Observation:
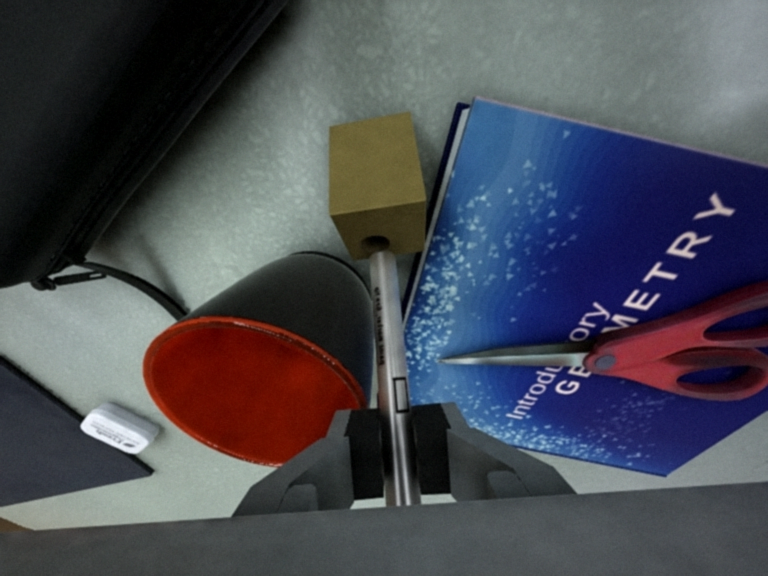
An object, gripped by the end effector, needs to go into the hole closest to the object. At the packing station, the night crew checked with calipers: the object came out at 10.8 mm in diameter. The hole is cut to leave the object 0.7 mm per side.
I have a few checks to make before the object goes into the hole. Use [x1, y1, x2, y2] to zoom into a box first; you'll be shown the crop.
[320, 220, 440, 340]
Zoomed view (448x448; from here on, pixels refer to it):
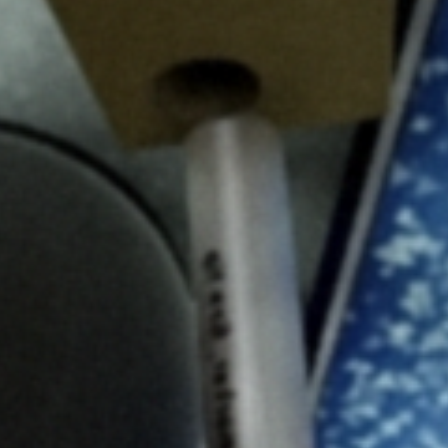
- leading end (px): (232,134)
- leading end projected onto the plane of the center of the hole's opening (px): (230,115)

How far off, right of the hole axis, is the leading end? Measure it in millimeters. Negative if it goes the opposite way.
2.6

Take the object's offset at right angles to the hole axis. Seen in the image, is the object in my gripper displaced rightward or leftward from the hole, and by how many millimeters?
Rightward, 2.6 mm
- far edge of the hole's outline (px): (208,120)
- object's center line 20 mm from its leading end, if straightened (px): (247,301)
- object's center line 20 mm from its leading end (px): (246,301)
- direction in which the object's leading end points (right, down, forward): [-0.08, -0.92, 0.39]

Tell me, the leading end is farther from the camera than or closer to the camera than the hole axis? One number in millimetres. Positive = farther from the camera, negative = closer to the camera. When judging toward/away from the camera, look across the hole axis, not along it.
5.4

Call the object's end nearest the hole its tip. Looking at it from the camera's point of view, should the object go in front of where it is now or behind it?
front
